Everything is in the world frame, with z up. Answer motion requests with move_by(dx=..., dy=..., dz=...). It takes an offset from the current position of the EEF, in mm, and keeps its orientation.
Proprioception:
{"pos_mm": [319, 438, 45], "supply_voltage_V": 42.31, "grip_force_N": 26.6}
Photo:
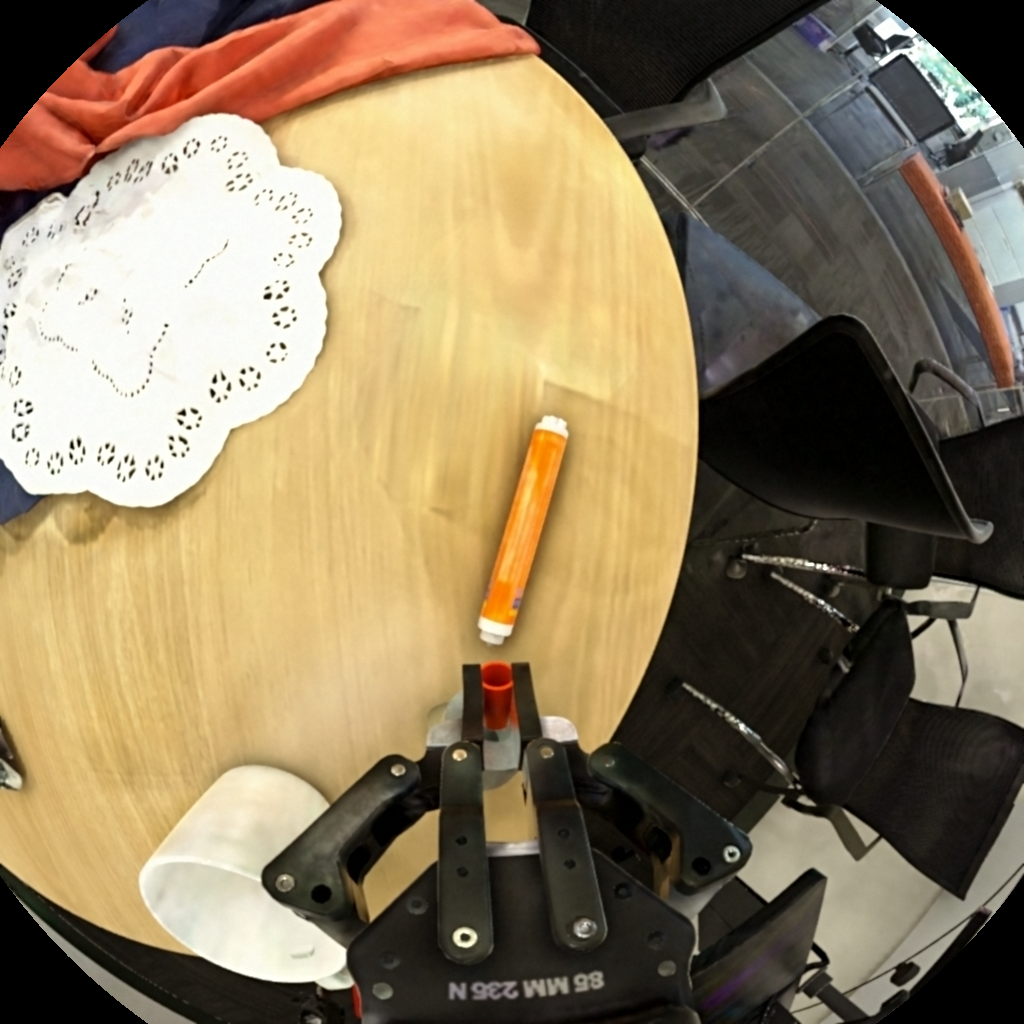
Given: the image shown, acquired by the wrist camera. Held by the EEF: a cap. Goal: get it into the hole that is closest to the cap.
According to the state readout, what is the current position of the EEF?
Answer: [319, 438, 45]
